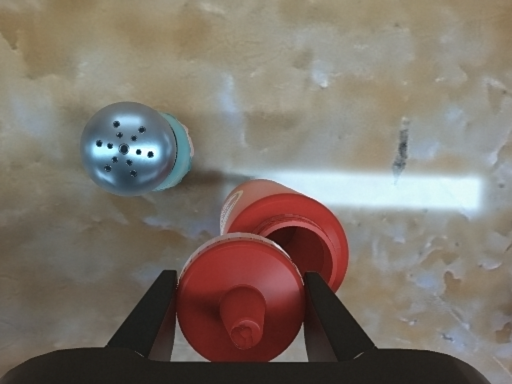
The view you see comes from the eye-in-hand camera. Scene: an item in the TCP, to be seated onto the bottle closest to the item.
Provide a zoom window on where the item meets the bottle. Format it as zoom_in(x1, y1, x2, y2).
zoom_in(80, 74, 390, 384)
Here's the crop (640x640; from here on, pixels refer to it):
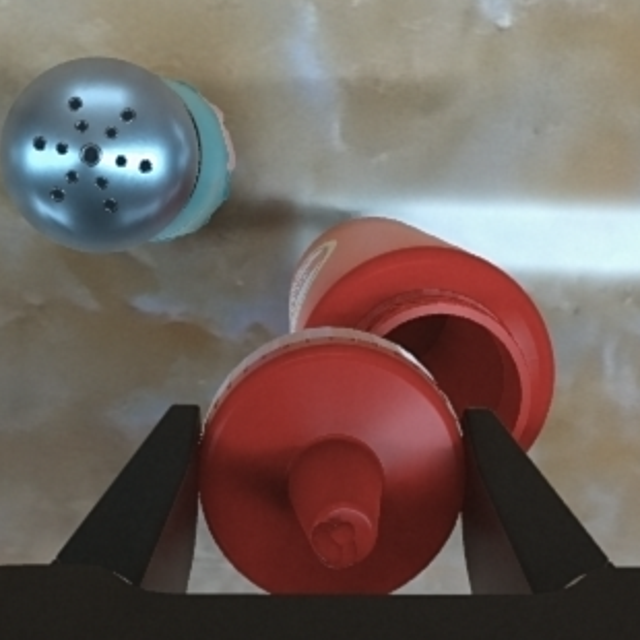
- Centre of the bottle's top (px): (439,396)
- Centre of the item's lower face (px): (328,450)
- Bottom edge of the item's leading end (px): (328,573)
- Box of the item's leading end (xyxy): [202, 326, 452, 572]
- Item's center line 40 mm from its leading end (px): (345,545)
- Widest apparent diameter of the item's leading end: 254 px
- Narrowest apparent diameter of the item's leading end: 244 px
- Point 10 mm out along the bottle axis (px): (449,410)
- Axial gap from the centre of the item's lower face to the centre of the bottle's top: 7.2 mm
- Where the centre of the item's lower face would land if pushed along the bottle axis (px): (326,438)
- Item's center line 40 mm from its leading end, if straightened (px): (343,544)

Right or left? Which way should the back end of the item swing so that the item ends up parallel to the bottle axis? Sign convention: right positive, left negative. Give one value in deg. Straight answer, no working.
0

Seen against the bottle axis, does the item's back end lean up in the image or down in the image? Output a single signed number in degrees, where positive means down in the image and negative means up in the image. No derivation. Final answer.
0

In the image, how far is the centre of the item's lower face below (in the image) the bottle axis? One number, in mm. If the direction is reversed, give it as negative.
6.5

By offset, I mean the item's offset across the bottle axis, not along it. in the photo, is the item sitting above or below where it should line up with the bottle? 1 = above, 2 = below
2
